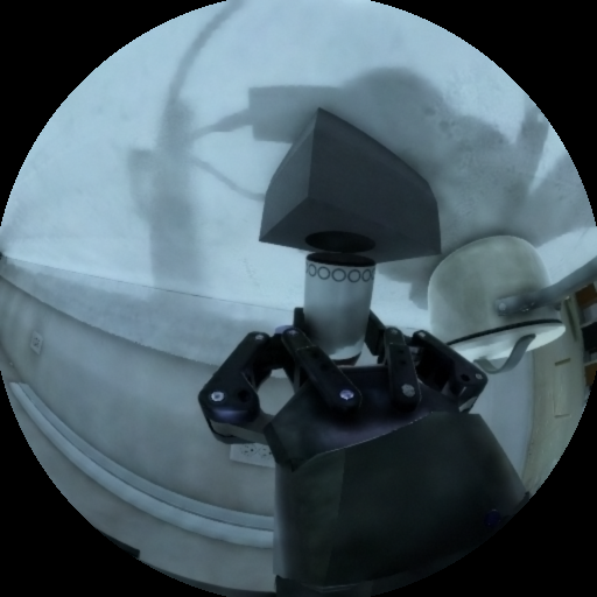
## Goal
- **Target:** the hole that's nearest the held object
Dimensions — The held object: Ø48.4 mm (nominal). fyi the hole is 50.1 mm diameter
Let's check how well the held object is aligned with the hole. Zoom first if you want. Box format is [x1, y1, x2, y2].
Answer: [230, 190, 440, 400]
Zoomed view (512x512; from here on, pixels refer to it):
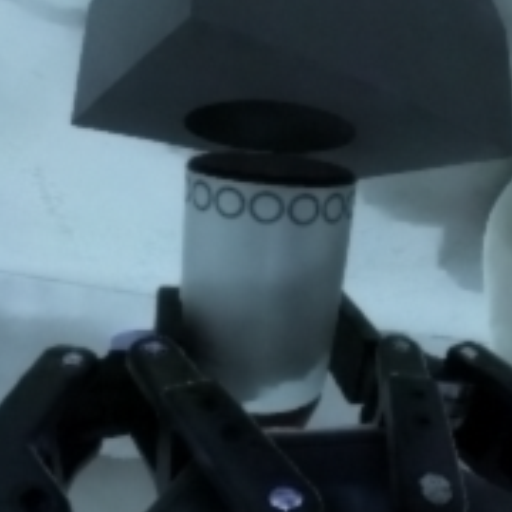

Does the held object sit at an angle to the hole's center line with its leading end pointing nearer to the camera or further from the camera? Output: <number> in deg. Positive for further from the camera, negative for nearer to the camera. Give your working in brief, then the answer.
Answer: If it were straight, the held object would be seen about 77° from end-on
It's seen about 98° from end-on
Its rear end leans 98 - 77 = 21° further from the camera, so its leading end points nearer to the camera
Final answer: -21
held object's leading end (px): [272, 162]
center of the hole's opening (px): [269, 130]
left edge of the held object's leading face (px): [188, 156]
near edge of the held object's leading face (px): [271, 176]
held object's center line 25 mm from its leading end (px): [264, 247]
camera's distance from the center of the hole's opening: 15.1 cm
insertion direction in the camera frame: [0.09, -1.00, 0.02]
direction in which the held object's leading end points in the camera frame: [0.03, -0.94, -0.34]
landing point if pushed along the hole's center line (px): [274, 128]
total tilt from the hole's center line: 21°
